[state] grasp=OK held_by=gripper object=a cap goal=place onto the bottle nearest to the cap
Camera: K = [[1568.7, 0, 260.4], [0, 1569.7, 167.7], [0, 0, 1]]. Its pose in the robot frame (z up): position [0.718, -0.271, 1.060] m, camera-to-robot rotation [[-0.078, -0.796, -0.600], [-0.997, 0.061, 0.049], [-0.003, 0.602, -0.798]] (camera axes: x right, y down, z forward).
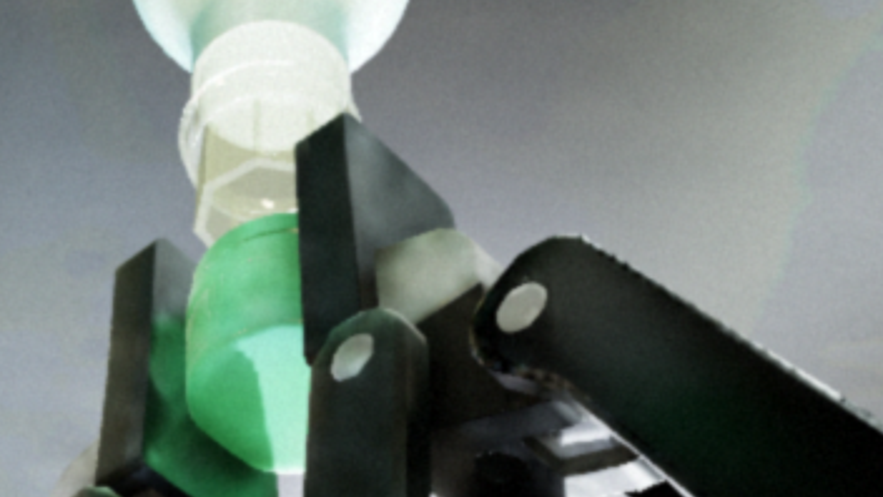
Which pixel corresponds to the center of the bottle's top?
(271, 219)
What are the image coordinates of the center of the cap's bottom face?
(295, 292)
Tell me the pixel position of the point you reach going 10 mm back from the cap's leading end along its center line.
(296, 349)
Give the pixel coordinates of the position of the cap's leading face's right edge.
(399, 291)
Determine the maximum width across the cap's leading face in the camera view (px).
208
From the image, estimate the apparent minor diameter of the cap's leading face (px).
156
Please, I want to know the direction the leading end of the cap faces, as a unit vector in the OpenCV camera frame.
[0.00, -0.60, 0.80]
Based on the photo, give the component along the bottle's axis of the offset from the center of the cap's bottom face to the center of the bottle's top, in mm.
19.5
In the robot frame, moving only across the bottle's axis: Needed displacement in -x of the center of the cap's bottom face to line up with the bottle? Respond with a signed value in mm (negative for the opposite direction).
4.2
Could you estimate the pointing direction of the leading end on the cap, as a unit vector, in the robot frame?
[-0.01, 0.00, -1.00]
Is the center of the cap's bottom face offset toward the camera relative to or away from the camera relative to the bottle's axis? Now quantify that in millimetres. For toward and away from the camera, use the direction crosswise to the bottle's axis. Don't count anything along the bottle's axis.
4.4 mm toward
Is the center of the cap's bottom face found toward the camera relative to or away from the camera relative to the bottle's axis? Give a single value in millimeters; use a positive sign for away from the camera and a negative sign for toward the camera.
-4.4
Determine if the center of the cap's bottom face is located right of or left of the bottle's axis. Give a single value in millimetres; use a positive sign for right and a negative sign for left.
2.9
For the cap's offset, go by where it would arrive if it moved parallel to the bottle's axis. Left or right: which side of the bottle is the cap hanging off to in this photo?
right
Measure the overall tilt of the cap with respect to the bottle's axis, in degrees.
0
